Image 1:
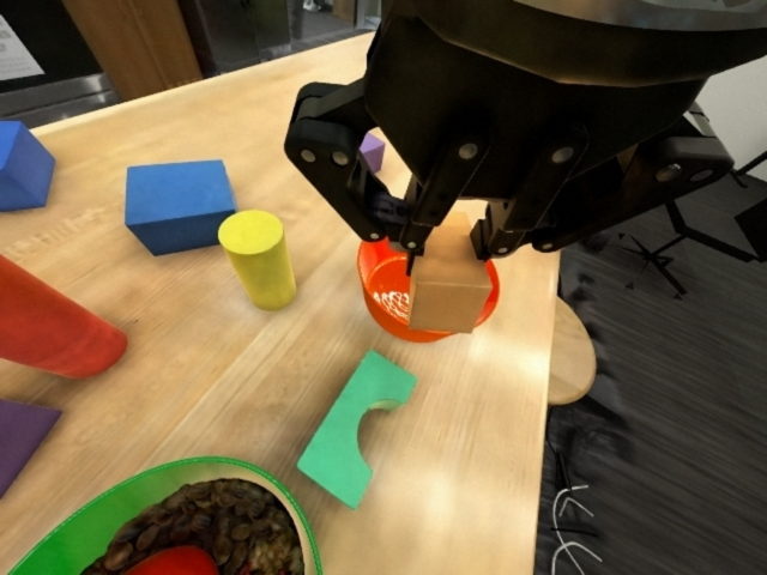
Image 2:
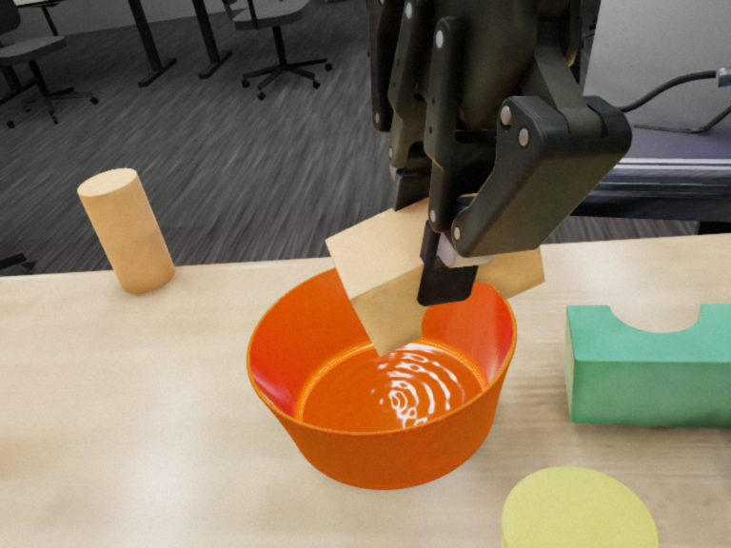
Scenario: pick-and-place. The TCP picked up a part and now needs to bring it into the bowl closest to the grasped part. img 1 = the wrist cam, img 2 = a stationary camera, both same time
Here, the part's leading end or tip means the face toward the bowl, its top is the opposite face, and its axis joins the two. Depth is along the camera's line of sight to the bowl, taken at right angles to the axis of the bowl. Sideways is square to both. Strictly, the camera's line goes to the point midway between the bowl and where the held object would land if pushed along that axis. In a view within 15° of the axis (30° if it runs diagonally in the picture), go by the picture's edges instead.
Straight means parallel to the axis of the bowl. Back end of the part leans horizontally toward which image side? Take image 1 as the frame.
Left
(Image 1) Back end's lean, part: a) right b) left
b
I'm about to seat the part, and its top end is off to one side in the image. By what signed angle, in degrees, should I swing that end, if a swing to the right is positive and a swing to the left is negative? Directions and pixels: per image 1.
13°
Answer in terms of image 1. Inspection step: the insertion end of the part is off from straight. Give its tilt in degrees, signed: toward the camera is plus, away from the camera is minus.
7°
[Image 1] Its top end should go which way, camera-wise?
Toward the camera.
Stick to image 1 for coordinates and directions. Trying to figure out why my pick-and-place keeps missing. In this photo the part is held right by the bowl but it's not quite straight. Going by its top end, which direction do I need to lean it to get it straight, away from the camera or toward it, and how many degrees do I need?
Toward the camera, 7°
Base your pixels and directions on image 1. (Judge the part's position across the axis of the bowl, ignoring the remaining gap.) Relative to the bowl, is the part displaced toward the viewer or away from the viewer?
Toward the viewer
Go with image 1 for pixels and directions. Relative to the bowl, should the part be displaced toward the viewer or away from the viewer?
Away from the viewer
